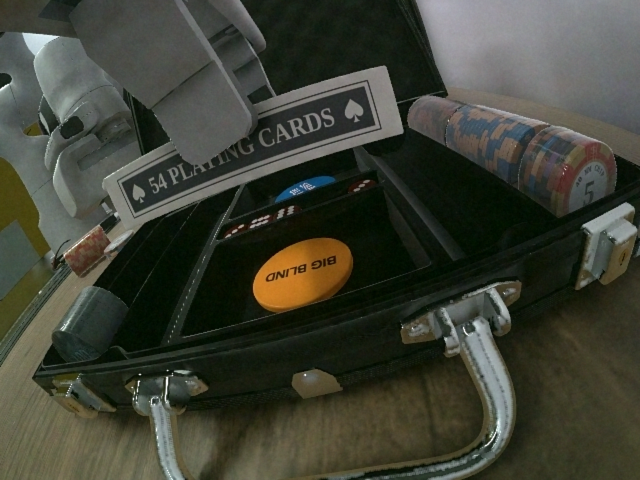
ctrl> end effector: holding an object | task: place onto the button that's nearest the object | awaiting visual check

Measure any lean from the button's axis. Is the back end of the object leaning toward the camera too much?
No
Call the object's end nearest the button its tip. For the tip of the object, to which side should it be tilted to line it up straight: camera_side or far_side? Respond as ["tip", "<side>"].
["tip", "far_side"]
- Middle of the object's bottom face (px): (262, 162)
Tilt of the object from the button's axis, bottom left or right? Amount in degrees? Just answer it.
3.4° left
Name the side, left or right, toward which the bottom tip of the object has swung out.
left
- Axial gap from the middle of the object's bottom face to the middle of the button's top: 52 mm
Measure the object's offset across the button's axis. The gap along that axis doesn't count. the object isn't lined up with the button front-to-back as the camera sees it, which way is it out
forward, toward the camera
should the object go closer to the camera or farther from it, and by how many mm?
farther from the camera, 5 mm
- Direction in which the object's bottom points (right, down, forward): [0.30, 0.86, 0.41]
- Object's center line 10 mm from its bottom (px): (253, 137)
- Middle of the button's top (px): (299, 268)
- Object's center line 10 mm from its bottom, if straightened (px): (252, 138)
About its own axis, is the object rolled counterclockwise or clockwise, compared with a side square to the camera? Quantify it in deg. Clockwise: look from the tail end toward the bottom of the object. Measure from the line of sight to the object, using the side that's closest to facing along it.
11.9° clockwise
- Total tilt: 6.0°
